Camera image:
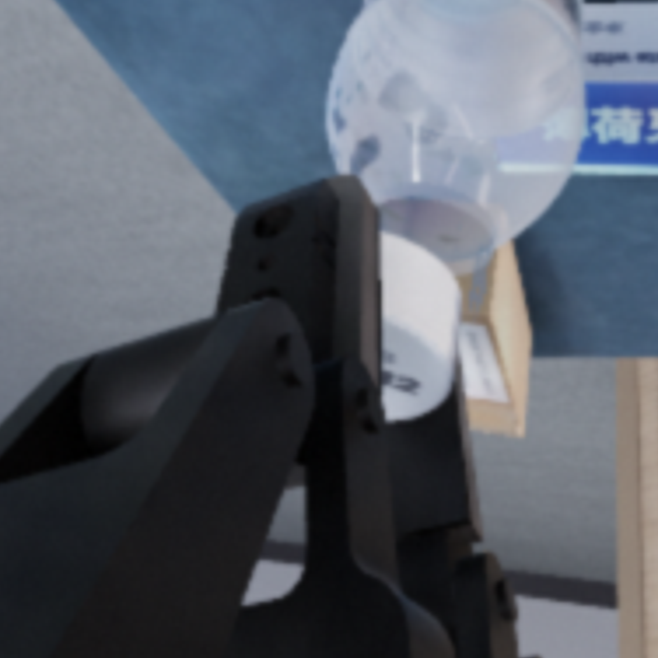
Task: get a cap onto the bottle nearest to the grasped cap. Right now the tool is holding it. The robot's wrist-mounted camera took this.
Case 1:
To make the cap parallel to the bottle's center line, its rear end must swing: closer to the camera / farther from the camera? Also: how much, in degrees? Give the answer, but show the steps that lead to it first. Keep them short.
Leading end at (373, 285)
10 mm back along its center line: (362, 336)
If it were straight, that would be at (360, 340)
The difference has a component of 3.5 px closer to the camera
At about 2.89 px/mm, that's 3.5 / 2.89 = 1.2 mm
Its rear end leans asin(1.2 / 10) = 7° that way, so its leading end points farther from the camera
=> 7° farther
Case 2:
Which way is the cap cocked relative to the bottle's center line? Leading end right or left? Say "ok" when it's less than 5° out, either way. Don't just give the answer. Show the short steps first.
Leading end at (373, 285)
10 mm back along its center line: (362, 336)
If it were straight, that would be at (360, 340)
The difference has a component of 0.9 px right
At about 6.2 px/mm, that's 0.9 / 6.2 = 0.1 mm
Its rear end leans asin(0.1 / 10) = 1° that way, so its leading end points left
=> ok
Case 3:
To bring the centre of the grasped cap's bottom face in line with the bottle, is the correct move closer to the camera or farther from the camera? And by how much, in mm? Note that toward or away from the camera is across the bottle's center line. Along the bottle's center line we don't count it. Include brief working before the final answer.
Leading end at (373, 285), bottle at (416, 293)
Gap along the axis ≈ 7.3 mm
Pushed straight on, it lands at (382, 249)
Its miss has a component of 34.1 px closer to the camera
Scale that way ≈ 2.91 px/mm
Offset = 34.1 / 2.91 = 11.7 mm
=> 11.7 mm farther
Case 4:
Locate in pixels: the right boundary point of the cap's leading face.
(461, 307)
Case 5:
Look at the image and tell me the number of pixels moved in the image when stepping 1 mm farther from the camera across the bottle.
2.8
